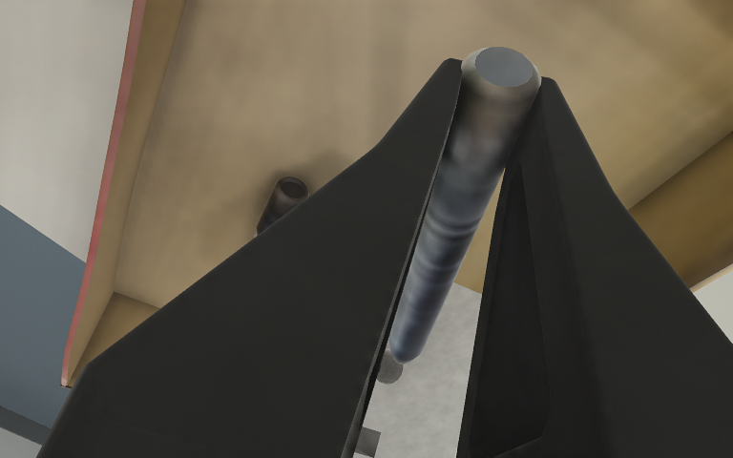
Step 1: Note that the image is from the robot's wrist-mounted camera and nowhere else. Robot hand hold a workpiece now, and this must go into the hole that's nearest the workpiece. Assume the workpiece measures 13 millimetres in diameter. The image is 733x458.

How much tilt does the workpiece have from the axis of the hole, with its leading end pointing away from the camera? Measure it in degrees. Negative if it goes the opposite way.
20
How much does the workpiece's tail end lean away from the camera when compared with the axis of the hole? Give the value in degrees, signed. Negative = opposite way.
-20
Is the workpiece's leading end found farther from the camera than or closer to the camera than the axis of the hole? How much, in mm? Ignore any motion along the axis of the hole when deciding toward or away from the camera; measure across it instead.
1.8 mm farther
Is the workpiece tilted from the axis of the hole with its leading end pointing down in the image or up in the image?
Down
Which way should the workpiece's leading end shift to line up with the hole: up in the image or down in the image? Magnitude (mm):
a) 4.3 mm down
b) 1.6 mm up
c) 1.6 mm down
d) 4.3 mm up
a
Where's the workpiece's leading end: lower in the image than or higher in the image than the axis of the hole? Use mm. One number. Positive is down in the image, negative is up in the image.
-4.3
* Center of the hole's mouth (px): [387, 366]
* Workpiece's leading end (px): [401, 356]
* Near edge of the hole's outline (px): [371, 365]
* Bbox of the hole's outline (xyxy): [371, 348, 403, 384]
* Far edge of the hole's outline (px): [403, 367]
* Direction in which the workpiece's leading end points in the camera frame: [-0.05, 0.52, 0.86]
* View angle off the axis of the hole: 24°
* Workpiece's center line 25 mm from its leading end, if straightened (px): [431, 358]
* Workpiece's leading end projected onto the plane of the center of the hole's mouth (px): [392, 356]
